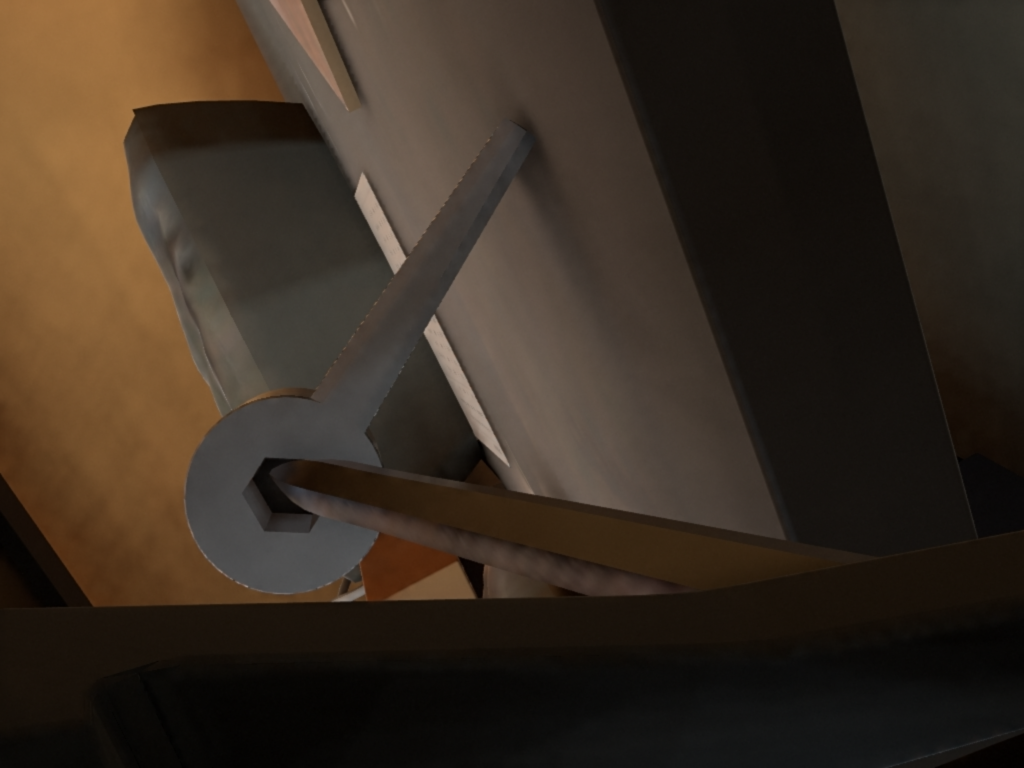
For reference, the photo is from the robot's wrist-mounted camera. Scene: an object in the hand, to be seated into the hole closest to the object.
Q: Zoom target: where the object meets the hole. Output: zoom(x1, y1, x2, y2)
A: zoom(150, 350, 370, 570)
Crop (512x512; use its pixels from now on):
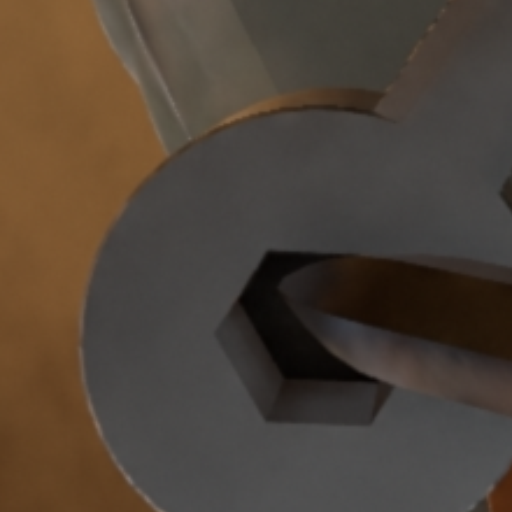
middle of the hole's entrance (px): x=318, y=338
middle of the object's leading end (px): x=289, y=287
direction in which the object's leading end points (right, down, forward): [-0.53, -0.01, 0.84]
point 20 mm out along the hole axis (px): x=302, y=381
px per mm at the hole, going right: 14.2
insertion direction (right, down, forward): [-0.15, -0.04, 0.99]
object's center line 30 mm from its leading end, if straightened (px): x=254, y=352
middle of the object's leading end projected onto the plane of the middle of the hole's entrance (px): x=299, y=267

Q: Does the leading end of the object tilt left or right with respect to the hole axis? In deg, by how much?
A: left, 24 degrees

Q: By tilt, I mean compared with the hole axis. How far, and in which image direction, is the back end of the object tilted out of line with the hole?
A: 24° to the right

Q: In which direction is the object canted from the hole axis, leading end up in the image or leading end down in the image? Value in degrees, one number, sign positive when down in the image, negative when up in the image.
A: 1

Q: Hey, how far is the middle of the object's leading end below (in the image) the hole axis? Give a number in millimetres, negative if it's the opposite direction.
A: -5.2

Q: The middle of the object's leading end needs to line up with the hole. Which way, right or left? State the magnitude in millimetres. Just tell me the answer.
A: right, 1.3 mm

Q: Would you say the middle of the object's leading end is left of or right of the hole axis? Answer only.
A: left
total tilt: 24 degrees
